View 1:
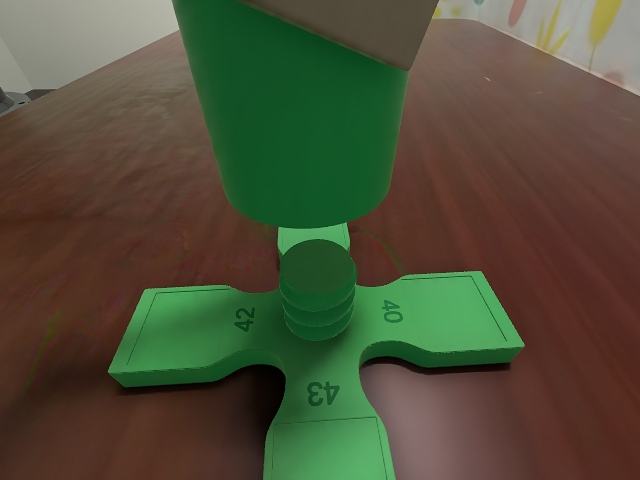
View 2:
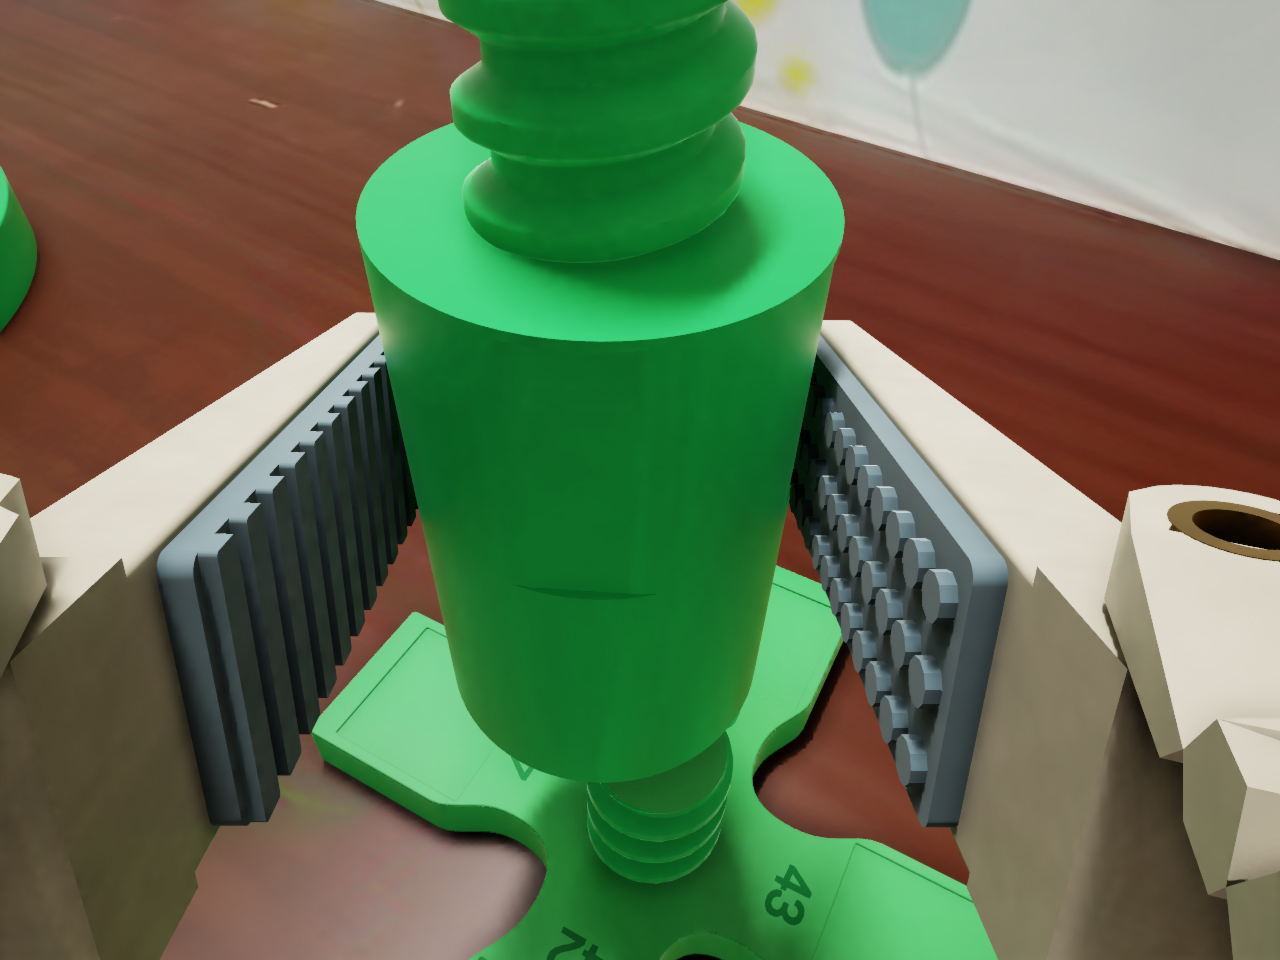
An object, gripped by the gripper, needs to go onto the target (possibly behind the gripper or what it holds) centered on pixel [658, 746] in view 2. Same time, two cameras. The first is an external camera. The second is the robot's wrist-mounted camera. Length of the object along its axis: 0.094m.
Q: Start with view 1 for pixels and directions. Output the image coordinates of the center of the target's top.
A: [317, 263]
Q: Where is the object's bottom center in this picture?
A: [307, 175]
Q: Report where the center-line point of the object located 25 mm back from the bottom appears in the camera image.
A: [302, 65]
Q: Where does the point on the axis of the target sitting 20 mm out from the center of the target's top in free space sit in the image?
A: [315, 209]
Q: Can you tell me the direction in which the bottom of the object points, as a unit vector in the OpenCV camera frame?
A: [0.01, 0.73, 0.68]
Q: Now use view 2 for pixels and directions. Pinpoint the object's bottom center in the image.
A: [605, 641]
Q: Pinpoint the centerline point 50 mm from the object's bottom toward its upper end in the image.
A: [603, 353]
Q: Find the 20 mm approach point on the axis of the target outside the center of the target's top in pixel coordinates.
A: [664, 676]
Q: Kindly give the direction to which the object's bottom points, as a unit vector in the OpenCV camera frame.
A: [-0.02, 0.71, 0.71]
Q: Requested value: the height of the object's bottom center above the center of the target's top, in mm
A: 24.5 mm
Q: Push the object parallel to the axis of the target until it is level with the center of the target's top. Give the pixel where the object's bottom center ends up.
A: [605, 730]
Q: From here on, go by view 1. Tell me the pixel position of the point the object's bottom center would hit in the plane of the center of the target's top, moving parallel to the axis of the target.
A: [310, 243]
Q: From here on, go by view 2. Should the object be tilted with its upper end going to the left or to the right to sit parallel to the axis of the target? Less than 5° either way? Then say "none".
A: none
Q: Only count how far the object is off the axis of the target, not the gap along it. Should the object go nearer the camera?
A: Yes
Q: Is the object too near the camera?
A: No
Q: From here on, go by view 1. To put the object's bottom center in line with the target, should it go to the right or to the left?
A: Right
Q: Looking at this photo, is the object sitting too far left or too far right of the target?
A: It's sitting too far left.
